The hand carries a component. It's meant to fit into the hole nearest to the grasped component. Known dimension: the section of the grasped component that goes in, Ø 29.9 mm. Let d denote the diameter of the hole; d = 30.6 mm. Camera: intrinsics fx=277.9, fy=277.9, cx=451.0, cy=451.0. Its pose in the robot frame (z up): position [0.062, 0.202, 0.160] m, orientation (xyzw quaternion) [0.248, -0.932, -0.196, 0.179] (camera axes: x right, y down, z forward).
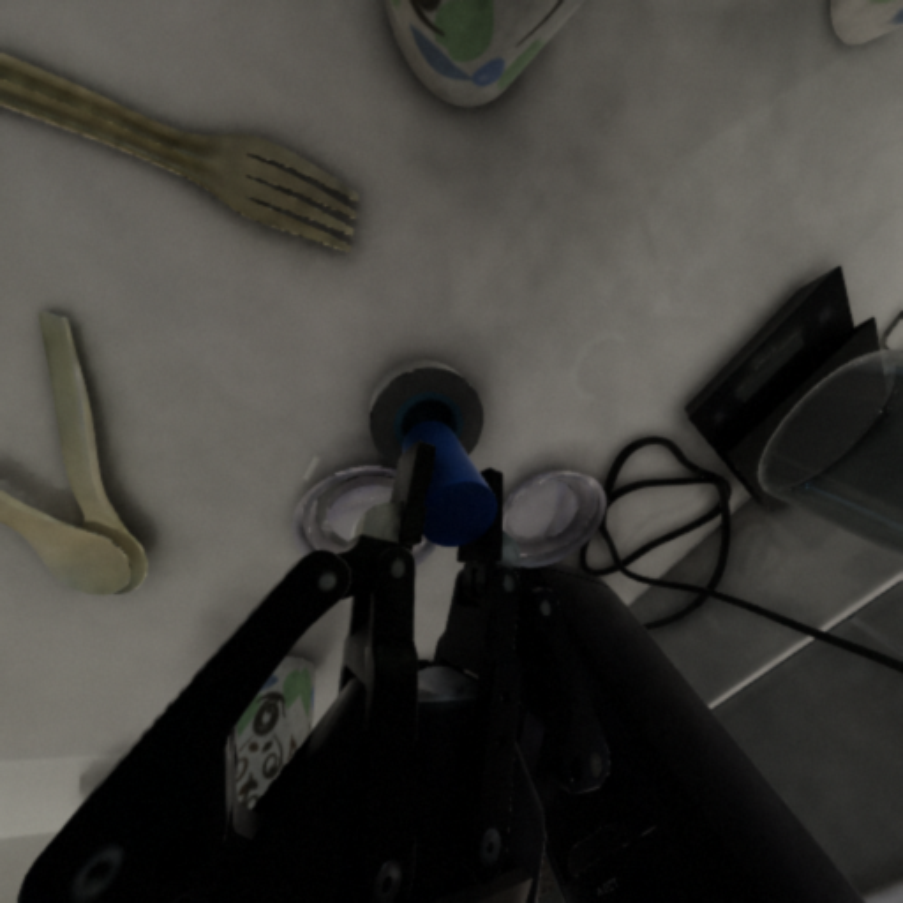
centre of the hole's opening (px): (429, 426)
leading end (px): (429, 446)
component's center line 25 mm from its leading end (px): (439, 468)
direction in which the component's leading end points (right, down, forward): [-0.25, -0.43, 0.87]
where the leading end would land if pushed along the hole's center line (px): (428, 442)
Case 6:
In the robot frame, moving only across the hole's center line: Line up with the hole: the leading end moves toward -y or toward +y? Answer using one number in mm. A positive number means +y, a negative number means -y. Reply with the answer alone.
-9
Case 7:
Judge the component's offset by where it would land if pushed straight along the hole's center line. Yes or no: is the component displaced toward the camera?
No
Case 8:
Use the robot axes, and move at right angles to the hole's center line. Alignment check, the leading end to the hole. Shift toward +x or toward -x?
+x
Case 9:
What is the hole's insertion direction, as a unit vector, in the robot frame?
[0.00, 0.00, -1.00]
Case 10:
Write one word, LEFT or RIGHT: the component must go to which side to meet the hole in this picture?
RIGHT
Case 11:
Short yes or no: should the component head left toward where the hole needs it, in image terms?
No
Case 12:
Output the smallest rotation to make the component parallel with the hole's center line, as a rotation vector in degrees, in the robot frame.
[-1, 0, 0]
